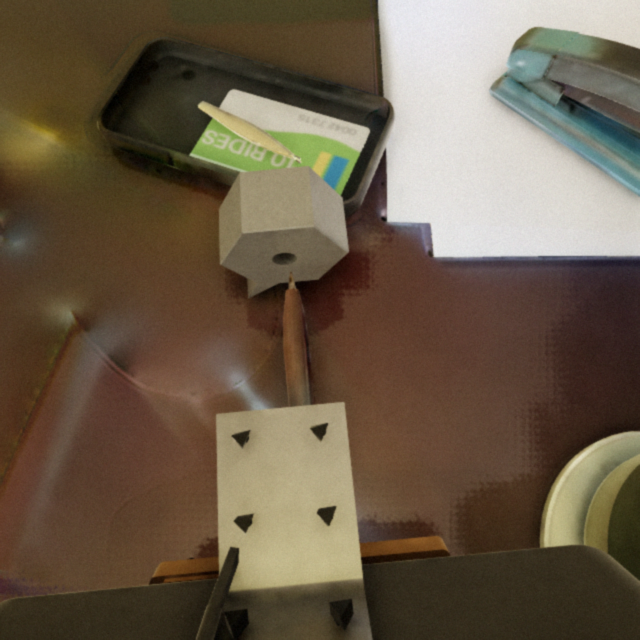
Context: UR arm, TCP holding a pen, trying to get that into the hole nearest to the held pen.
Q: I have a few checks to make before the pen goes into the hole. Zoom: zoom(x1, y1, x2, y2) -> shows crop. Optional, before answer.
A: zoom(230, 240, 330, 340)
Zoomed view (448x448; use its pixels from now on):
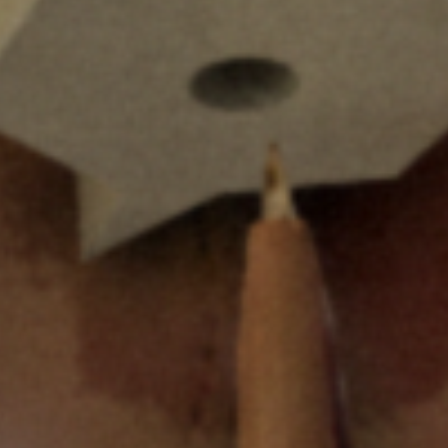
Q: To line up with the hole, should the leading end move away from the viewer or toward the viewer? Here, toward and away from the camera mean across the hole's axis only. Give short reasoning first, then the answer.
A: Leading end at [272, 142], hole at [244, 84]
Gap along the axis ≈ 2.9 mm
Pushed straight in, it lands at [270, 115]
Its miss has a component of 31.7 px away from the viewer
Scale that way ≈ 5.04 px/mm
Offset = 31.7 / 5.04 = 6.3 mm
Answer: Toward
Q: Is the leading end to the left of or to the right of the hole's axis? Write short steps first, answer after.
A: Leading end at [272, 142], hole at [244, 84]
Gap along the axis ≈ 2.9 mm
Pushed straight in, it lands at [270, 115]
Its miss has a component of 24.5 px to the right
Scale that way ≈ 10.84 px/mm
Offset = 24.5 / 10.84 = 2.3 mm
Answer: Right
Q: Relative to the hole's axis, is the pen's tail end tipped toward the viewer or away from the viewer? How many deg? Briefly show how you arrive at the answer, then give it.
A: If it were straight, the pen would be seen about 64° from end-on
It's seen about 68° from end-on
Its tail end leans 68 - 64 = 4° away from the viewer, so its leading end points toward the viewer
Answer: Away, 4°
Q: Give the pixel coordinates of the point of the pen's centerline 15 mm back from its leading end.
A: [284, 295]
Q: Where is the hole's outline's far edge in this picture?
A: [246, 111]
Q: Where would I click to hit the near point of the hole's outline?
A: [241, 57]
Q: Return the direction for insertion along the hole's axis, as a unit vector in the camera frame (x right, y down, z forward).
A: [-0.09, -0.93, 0.35]
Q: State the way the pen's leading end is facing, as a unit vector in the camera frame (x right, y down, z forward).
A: [-0.09, -0.96, 0.28]
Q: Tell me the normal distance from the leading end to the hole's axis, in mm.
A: 6.7 mm
